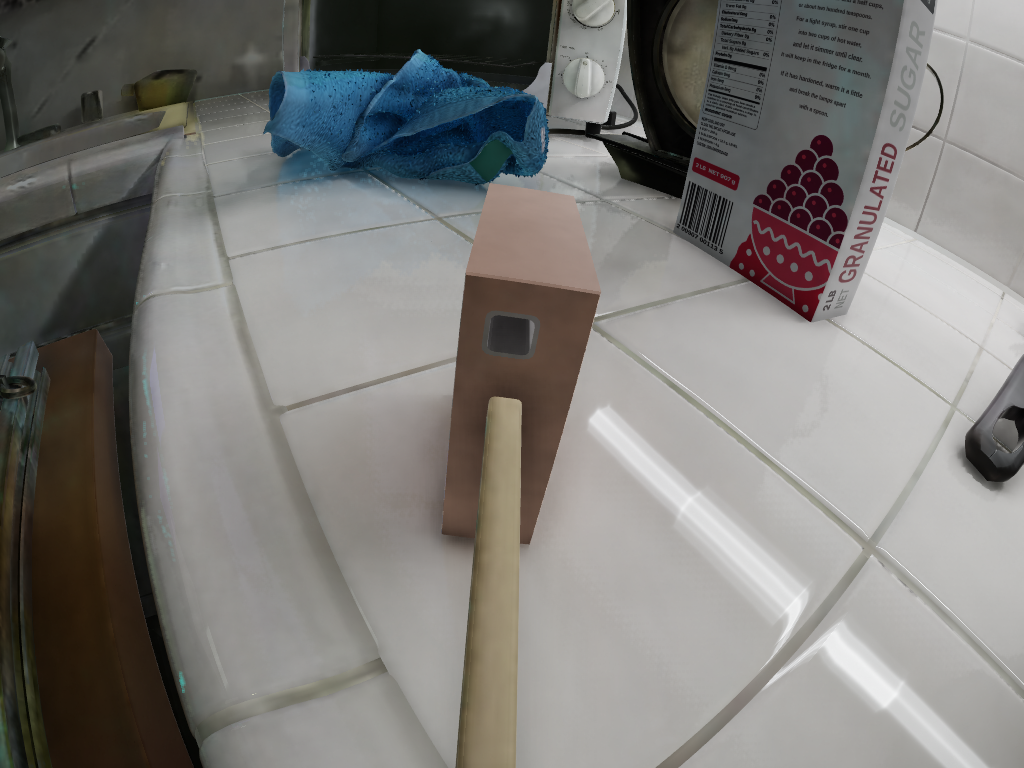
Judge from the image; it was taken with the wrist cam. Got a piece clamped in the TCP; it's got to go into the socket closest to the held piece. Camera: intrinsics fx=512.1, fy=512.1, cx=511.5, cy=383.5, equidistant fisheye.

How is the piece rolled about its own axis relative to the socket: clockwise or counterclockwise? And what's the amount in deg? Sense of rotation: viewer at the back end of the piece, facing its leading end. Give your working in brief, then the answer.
Across its leading end, its midline runs from (487, 407) to (520, 411)
Matched to the socket, that would run from (487, 407) to (520, 411)
So it's rolled about 0°
Answer: 0°
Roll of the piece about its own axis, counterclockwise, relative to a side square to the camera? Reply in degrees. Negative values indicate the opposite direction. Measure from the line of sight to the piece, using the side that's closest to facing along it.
-6
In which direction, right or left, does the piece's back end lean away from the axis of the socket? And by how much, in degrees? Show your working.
Leading end at (503, 409)
30 mm back along its center line: (490, 655)
If it were straight, that would be at (488, 653)
The difference has a component of 2.1 px right
At about 12.74 px/mm, that's 2.1 / 12.74 = 0.2 mm
Its back end leans asin(0.2 / 30) = 0° that way
Answer: 0°
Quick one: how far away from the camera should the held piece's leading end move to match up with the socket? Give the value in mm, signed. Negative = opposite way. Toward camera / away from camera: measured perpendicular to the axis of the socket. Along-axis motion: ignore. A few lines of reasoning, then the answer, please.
Leading end at (503, 409), socket at (510, 335)
Gap along the axis ≈ 11.9 mm
Pushed straight in, it lands at (507, 353)
Its miss has a component of 18.1 px away from the camera
Scale that way ≈ 6.25 px/mm
Offset = 18.1 / 6.25 = 2.9 mm
Answer: -2.9
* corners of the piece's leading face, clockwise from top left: (489, 395), (522, 400), (517, 423), (485, 419)
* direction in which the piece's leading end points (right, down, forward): [0.02, -0.61, 0.79]
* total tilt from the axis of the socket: 1°
